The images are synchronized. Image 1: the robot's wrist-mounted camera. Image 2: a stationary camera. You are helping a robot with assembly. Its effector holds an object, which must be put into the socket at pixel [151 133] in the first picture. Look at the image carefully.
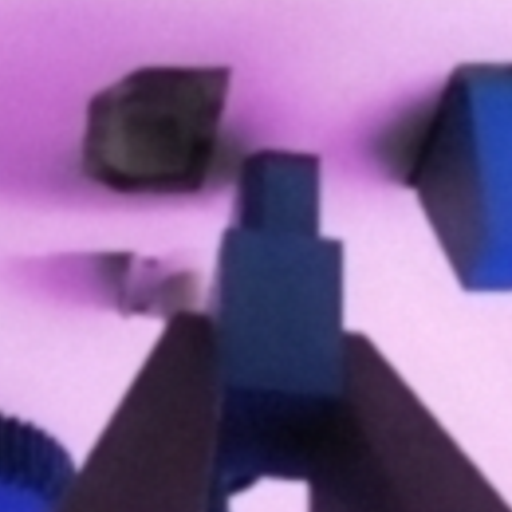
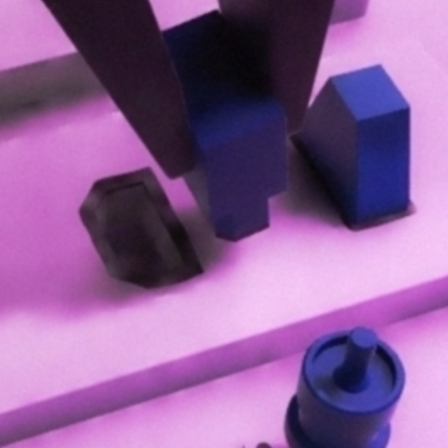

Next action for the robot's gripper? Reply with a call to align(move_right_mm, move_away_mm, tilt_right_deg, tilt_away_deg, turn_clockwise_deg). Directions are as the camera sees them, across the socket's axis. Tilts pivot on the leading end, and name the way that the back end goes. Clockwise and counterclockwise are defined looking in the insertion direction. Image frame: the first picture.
align(-11.8, -5.6, 10, -1, 0)
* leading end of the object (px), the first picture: (272, 192)
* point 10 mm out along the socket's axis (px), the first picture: (160, 215)
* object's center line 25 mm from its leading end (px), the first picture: (263, 418)
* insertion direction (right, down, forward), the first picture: [-0.12, -0.74, 0.66]
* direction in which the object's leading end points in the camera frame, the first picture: [0.06, -0.76, 0.65]
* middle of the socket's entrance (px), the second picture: (135, 229)
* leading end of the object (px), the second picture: (222, 196)
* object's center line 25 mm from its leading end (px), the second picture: (211, 85)
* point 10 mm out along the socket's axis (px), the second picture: (136, 185)
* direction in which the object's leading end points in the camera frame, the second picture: [0.14, 0.48, 0.87]
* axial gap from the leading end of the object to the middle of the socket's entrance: 0.0057 m
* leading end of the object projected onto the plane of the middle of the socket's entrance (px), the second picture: (219, 221)
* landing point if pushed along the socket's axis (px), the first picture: (264, 147)
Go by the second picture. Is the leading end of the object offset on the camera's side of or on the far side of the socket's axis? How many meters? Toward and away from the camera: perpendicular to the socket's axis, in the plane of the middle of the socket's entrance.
far side, 0.0028 m
